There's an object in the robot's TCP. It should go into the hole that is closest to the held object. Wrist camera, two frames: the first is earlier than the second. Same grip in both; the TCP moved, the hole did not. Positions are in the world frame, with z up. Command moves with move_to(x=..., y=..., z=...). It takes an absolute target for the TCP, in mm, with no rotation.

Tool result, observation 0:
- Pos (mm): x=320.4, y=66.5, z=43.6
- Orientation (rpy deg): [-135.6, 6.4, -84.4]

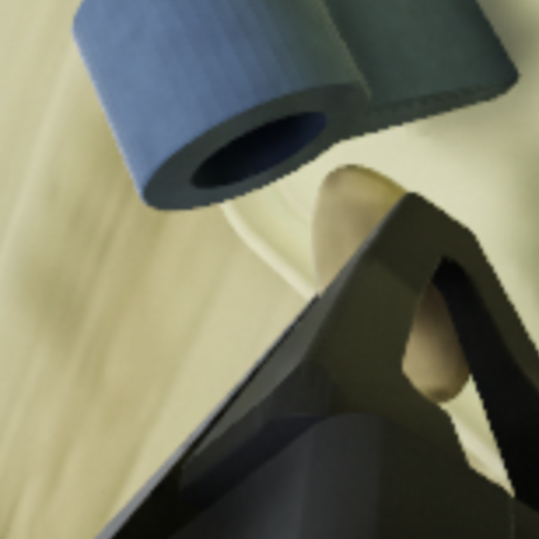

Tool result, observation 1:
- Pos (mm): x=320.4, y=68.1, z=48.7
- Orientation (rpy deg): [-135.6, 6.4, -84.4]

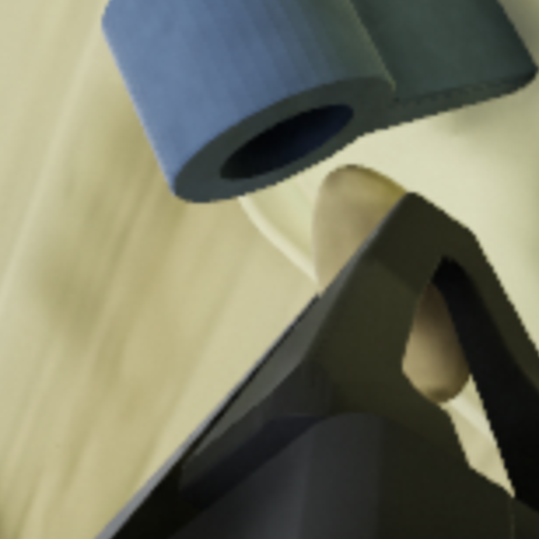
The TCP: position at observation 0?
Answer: x=320.4, y=66.5, z=43.6
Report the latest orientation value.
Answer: [-135.6, 6.4, -84.4]
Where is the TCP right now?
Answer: x=320.4, y=68.1, z=48.7
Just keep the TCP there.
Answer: move_to(x=320.4, y=68.1, z=48.7)
